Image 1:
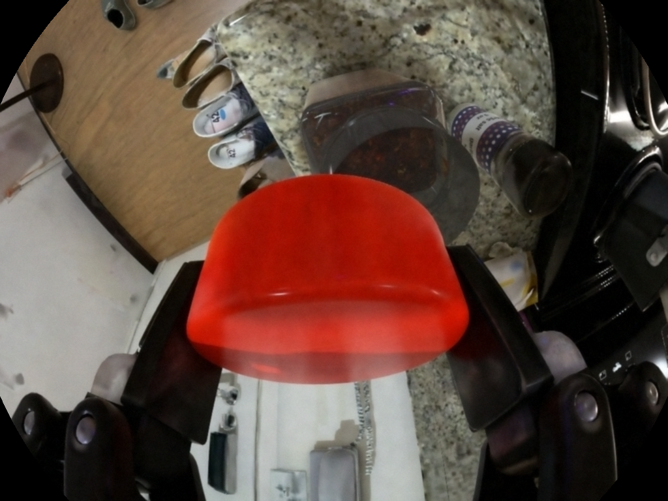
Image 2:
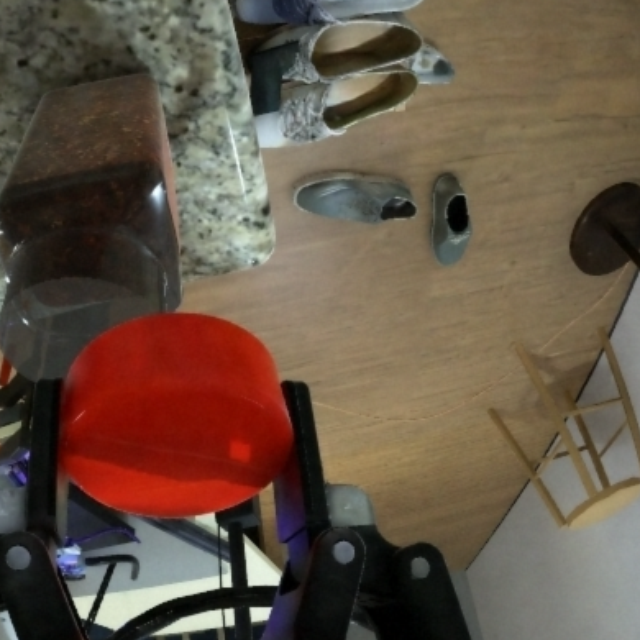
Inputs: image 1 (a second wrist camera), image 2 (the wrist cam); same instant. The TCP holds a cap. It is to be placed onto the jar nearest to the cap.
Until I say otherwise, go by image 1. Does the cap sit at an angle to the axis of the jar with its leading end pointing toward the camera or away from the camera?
Toward
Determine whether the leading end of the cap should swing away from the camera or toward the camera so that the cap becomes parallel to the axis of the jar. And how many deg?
5.5 degrees away
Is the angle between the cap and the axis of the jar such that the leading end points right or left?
Right
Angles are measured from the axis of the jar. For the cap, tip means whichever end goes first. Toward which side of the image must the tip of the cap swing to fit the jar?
Left
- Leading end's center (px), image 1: (326, 272)
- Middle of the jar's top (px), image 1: (407, 208)
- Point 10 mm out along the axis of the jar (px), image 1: (417, 229)
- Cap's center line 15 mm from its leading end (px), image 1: (329, 330)
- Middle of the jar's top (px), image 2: (81, 344)
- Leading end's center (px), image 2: (172, 393)
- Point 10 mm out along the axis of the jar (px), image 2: (79, 370)
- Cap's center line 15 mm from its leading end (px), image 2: (175, 438)
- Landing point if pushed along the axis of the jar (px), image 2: (169, 337)
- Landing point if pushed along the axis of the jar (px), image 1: (324, 222)
